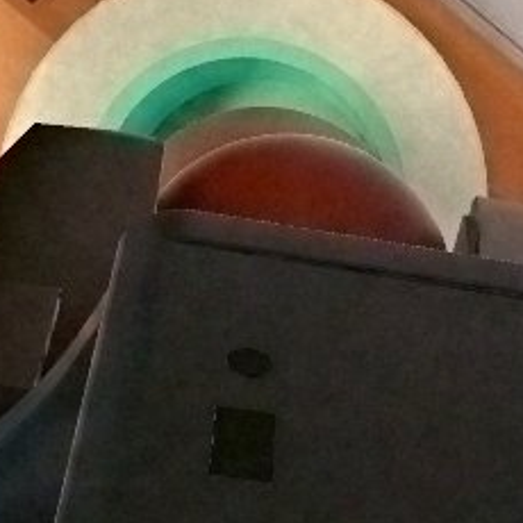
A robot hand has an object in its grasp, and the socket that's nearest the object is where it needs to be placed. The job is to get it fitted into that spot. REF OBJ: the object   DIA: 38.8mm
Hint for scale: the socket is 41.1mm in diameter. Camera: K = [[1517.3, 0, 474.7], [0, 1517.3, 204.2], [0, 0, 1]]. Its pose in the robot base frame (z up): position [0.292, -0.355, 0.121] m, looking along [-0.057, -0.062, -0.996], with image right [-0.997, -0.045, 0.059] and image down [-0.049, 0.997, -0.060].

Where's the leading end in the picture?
[263, 256]
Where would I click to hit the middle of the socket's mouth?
[243, 198]
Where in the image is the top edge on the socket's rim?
[245, 57]
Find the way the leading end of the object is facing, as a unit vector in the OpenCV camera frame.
[-0.18, -0.04, 0.98]
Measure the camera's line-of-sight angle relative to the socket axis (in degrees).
6 degrees
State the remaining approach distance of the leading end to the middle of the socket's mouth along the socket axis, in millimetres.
Can't tell exactly from nearly end-on: roughly 14 to 37 mm. A look from the side would help.
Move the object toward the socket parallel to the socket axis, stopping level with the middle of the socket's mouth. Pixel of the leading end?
[276, 260]
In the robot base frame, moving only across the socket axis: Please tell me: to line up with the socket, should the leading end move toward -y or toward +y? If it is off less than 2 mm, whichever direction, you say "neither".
-y
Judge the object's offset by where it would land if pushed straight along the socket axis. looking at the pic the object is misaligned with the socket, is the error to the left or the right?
to the right
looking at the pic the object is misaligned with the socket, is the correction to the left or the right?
to the left
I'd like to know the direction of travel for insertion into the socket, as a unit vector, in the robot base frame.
[0.00, 0.00, -1.00]
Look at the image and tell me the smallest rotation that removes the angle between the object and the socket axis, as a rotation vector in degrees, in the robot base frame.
[5, 7, 0]
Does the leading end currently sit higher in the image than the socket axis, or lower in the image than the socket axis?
Lower
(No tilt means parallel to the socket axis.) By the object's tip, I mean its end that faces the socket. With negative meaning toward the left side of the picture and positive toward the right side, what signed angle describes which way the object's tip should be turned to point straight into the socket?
+7°
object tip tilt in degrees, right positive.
-7
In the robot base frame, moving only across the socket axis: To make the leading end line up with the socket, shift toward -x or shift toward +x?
+x
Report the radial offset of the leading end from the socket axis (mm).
10 mm
